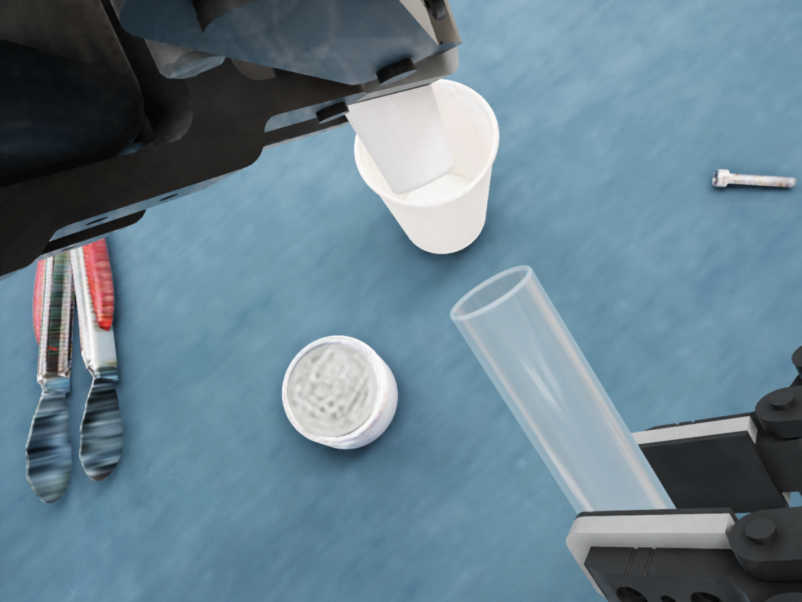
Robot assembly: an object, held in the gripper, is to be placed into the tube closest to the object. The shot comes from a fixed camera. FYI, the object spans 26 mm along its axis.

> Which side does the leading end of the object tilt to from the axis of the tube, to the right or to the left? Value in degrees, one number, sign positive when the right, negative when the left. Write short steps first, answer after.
Leading end at (424, 180)
10 mm back along its center line: (406, 138)
If it were straight, that would be at (400, 141)
The difference has a component of 6.0 px to the right
At about 4.59 px/mm, that's 6.0 / 4.59 = 1.3 mm
Its tail end leans asin(1.3 / 10) = 7° that way, so its leading end points to the left
=> -7

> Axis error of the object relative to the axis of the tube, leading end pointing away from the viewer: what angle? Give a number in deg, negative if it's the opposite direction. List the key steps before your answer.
If it were straight, the object would be seen about 87° from end-on
It's seen about 81° from end-on
Its tail end leans 87 - 81 = 6° toward the viewer, so its leading end points away from the viewer
=> 6

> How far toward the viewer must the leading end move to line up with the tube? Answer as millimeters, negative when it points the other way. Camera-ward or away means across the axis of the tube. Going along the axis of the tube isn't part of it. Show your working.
Leading end at (424, 180), tube at (488, 290)
Gap along the axis ≈ 28.0 mm
Pushed straight in, it lands at (489, 283)
Its miss has a component of 6.0 px away from the viewer
Scale that way ≈ 1.07 px/mm
Offset = 6.0 / 1.07 = 5.6 mm
=> 5.6

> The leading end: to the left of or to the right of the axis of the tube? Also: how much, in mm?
right, 0.9 mm
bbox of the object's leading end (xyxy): [394, 165, 456, 196]
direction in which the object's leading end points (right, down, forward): [0.42, 0.85, 0.30]
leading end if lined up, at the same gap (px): (422, 183)
